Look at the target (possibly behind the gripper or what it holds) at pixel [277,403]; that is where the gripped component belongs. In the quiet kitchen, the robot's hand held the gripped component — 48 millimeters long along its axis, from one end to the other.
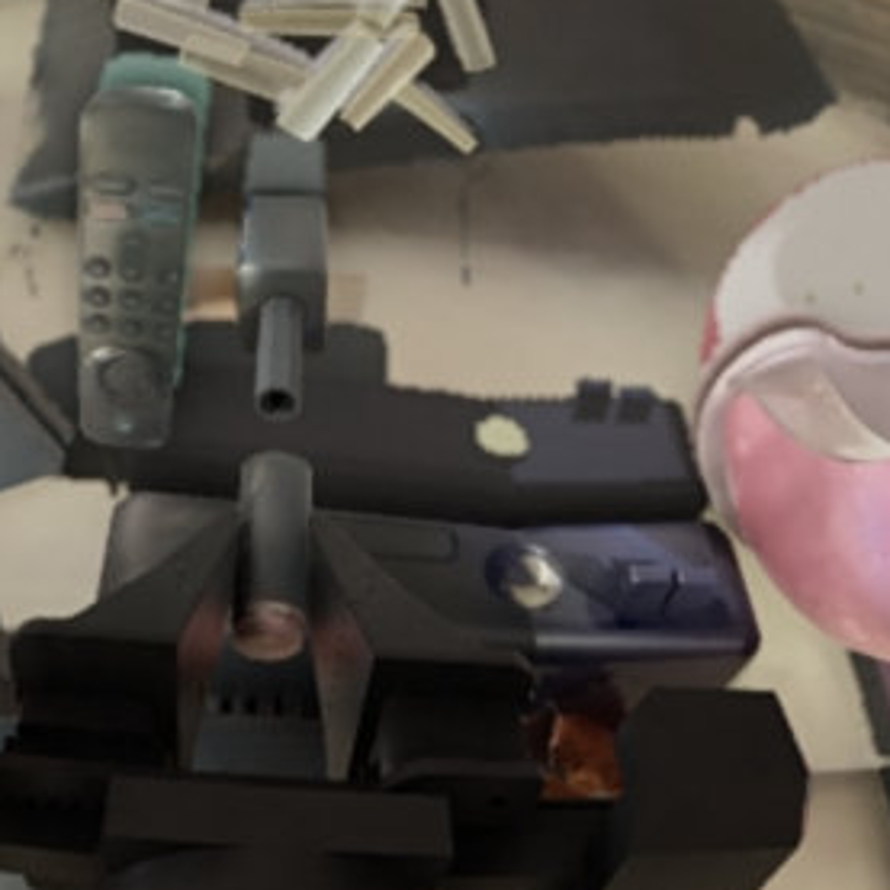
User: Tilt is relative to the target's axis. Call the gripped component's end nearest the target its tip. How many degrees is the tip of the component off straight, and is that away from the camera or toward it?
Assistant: 7°, toward the camera
